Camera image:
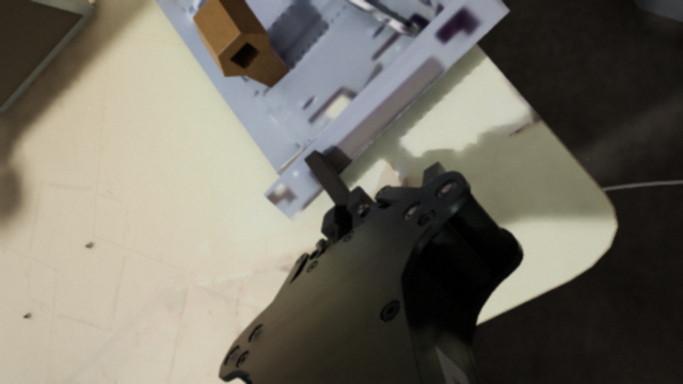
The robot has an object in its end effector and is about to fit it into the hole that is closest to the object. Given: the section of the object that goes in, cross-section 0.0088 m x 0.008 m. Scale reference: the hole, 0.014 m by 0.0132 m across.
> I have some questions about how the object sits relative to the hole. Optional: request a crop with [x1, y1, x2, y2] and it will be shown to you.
[190, 20, 400, 230]
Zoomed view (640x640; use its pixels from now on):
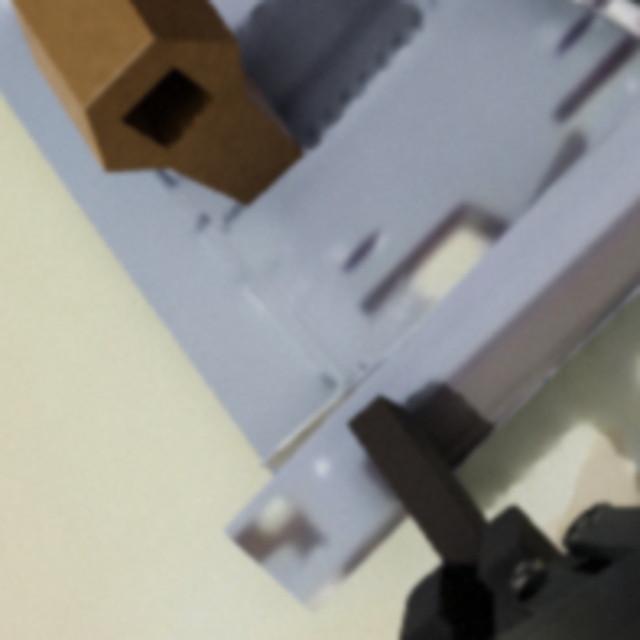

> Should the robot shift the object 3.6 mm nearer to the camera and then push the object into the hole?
Not yet. Tilt the object's rear end 8 degrees further from the camera, pivoting on its leading end. Then make that move, and guide it straight in.

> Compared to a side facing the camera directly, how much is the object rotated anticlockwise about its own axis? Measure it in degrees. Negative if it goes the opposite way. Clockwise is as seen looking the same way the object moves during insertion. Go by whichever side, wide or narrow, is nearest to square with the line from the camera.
16

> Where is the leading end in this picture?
(375, 413)

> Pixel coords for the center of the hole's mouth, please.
(171, 110)

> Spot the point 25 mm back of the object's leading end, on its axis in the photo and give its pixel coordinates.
(456, 531)

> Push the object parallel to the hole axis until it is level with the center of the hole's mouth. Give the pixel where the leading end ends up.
(179, 121)
